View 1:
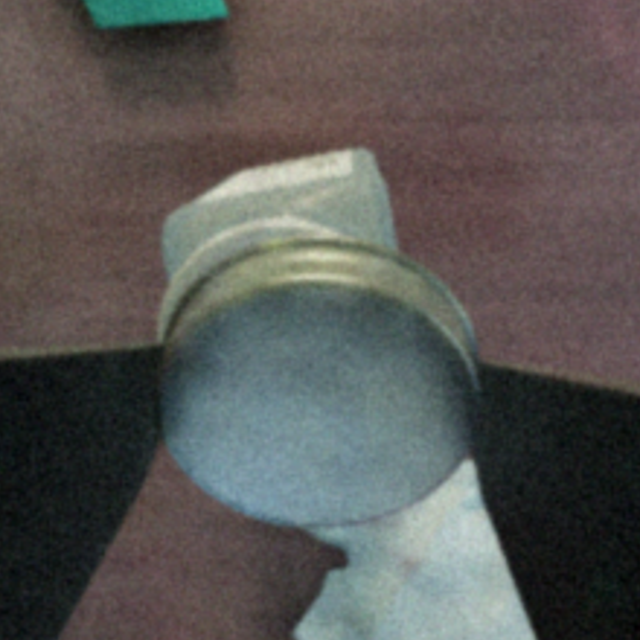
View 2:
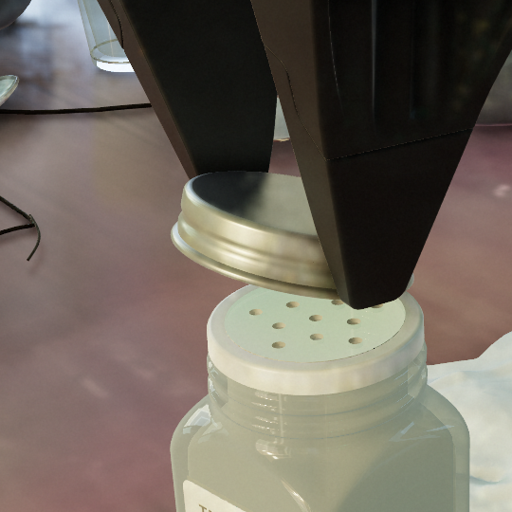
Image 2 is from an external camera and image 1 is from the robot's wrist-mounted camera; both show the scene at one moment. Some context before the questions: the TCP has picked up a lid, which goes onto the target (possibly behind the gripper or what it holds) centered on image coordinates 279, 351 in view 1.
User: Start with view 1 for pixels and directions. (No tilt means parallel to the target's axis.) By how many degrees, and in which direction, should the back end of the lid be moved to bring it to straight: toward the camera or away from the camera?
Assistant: 16°, toward the camera

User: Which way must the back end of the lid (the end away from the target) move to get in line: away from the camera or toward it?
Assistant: Toward it

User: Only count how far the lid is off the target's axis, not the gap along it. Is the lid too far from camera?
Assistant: No

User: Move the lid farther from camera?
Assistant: Yes

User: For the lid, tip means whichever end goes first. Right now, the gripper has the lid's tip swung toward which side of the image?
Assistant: Left

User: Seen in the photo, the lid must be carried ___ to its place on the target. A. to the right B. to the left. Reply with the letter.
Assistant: B
